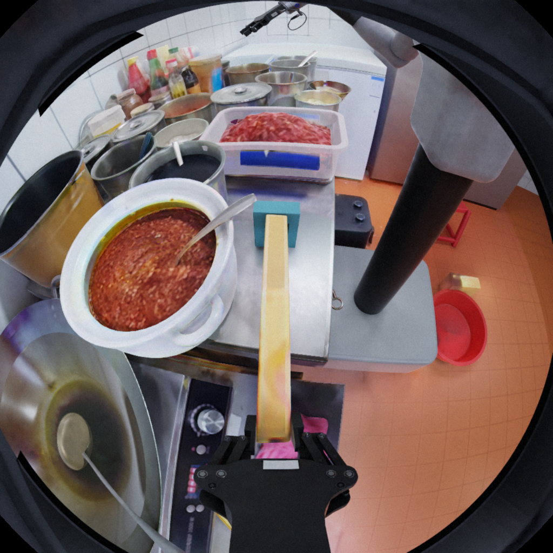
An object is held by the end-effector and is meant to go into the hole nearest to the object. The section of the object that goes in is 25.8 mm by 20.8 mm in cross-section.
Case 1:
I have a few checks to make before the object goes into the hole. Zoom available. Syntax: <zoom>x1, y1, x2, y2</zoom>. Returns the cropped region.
<zoom>220, 190, 320, 290</zoom>
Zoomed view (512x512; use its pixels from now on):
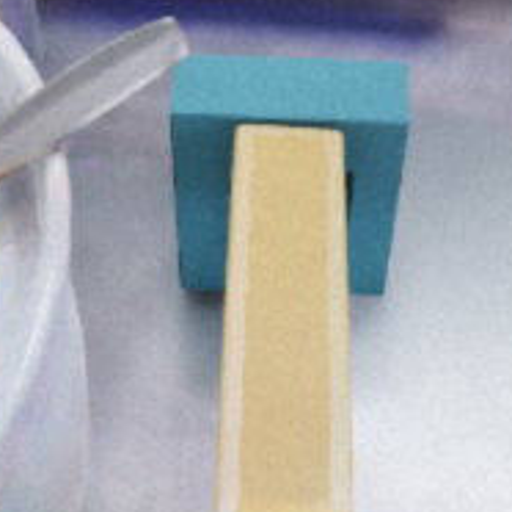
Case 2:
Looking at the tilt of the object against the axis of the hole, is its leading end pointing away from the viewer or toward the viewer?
away
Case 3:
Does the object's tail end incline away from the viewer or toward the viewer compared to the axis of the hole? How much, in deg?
5° toward
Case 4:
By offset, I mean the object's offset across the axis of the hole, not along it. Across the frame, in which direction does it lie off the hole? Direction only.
left
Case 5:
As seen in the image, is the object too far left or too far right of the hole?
Too far left
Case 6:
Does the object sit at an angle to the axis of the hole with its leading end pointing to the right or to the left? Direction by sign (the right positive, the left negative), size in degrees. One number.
-1
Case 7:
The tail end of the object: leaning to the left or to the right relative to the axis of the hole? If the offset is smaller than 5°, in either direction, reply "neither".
neither
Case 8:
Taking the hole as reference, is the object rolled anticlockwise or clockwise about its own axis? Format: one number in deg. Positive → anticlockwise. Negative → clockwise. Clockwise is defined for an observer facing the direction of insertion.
-2
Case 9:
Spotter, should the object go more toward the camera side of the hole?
No
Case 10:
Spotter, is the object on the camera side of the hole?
Yes
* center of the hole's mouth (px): (298, 197)
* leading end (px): (286, 156)
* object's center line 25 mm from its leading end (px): (285, 229)
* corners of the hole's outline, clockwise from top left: (245, 166), (354, 170), (349, 227), (245, 223)
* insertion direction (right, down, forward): [0.02, -0.87, 0.50]
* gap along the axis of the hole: 1.8 mm
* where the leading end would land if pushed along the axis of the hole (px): (286, 150)
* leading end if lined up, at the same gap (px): (298, 203)
